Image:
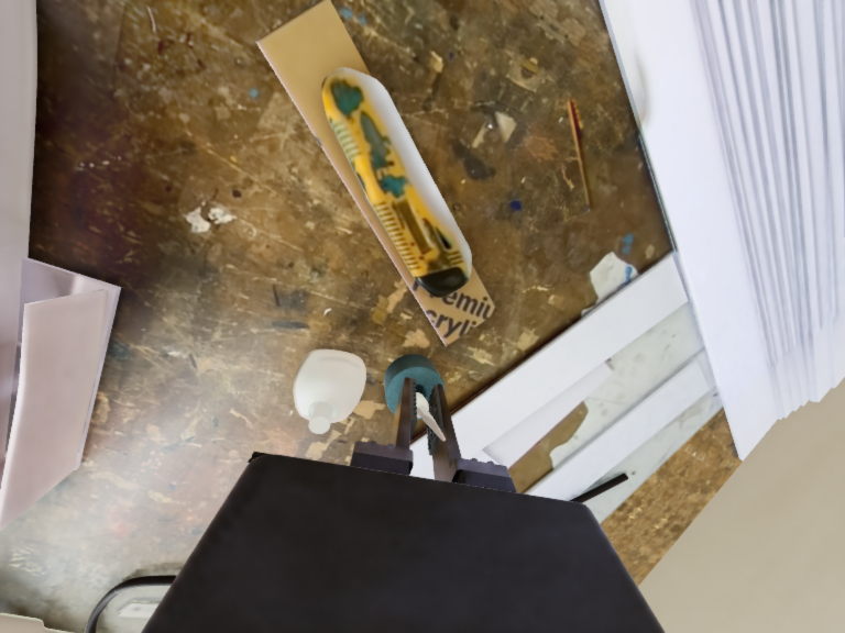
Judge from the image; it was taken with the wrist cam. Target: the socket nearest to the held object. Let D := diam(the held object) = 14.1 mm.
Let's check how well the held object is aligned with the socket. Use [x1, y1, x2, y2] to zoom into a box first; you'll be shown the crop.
[370, 330, 510, 470]
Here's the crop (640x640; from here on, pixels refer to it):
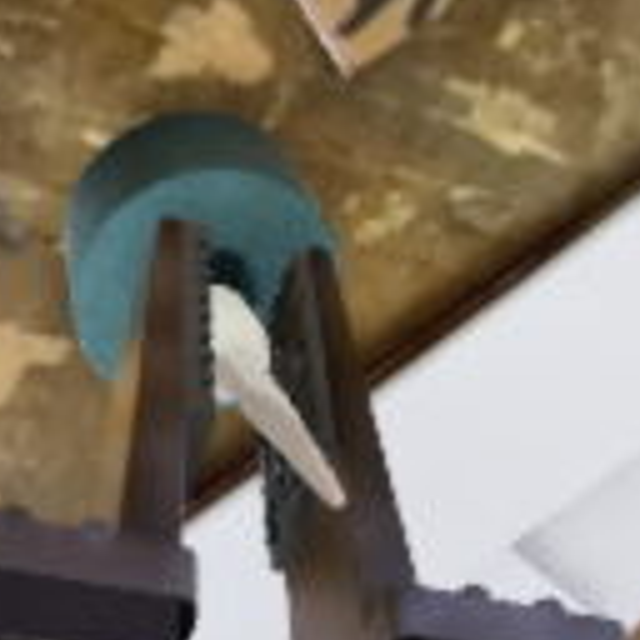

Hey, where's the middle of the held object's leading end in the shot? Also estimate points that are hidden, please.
[207, 332]

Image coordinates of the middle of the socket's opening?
[210, 294]

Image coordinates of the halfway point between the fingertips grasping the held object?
[225, 298]

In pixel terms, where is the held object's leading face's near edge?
[192, 287]

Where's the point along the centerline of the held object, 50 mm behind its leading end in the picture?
[275, 420]

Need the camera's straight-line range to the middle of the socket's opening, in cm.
21.9 cm

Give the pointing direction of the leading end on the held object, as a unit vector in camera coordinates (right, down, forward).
[-0.18, 0.09, 0.98]

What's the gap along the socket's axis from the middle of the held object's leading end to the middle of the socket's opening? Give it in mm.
10.7 mm

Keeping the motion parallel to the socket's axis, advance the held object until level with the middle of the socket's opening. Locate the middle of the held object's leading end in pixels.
[197, 295]

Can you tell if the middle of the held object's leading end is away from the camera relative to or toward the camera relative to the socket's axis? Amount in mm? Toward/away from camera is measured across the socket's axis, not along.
Toward, 0.7 mm

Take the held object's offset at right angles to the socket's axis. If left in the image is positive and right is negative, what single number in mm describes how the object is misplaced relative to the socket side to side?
+2.1 mm

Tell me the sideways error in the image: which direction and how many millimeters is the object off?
Left, 2.1 mm

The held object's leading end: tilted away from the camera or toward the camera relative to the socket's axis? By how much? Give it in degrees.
Away, 20°

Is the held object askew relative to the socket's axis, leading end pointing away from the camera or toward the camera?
Away

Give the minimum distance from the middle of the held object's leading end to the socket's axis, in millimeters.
2.2 mm
